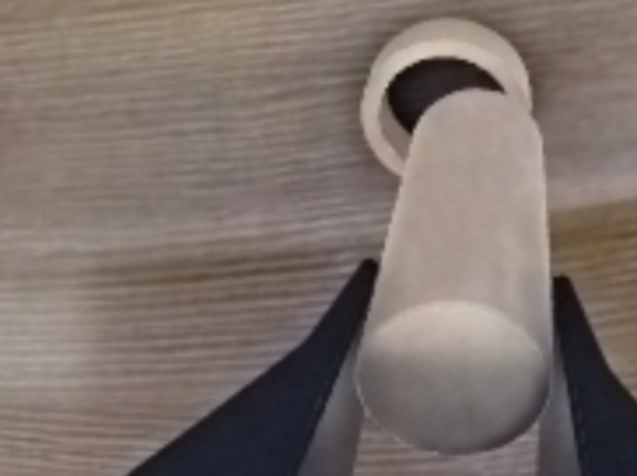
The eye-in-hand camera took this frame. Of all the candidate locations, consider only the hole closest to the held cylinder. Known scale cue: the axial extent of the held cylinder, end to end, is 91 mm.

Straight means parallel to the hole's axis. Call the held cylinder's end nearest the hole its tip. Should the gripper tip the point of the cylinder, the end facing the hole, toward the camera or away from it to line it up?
Toward the camera
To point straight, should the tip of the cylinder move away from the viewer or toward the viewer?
toward
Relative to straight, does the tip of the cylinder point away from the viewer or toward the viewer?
away
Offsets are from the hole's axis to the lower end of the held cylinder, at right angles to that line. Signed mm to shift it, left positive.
8.6 mm
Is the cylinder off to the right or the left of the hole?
It's off to the right.
